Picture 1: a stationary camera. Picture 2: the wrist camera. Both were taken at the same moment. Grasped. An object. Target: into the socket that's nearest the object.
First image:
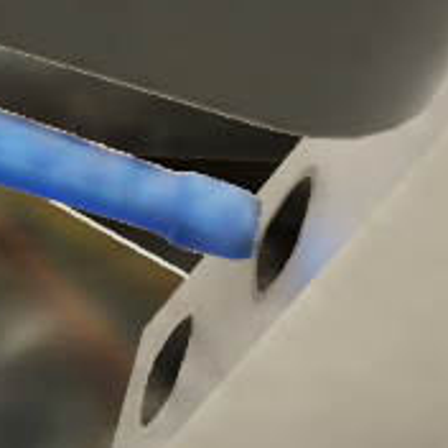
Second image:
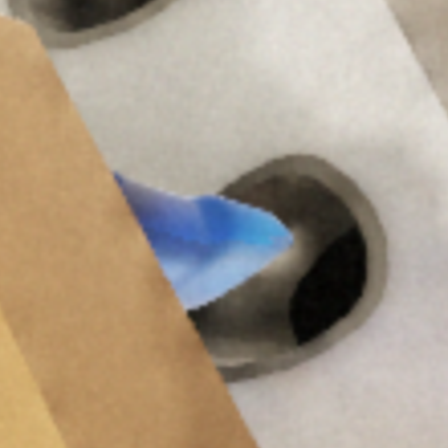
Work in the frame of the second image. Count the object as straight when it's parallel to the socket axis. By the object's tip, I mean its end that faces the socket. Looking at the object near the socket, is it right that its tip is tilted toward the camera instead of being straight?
Yes
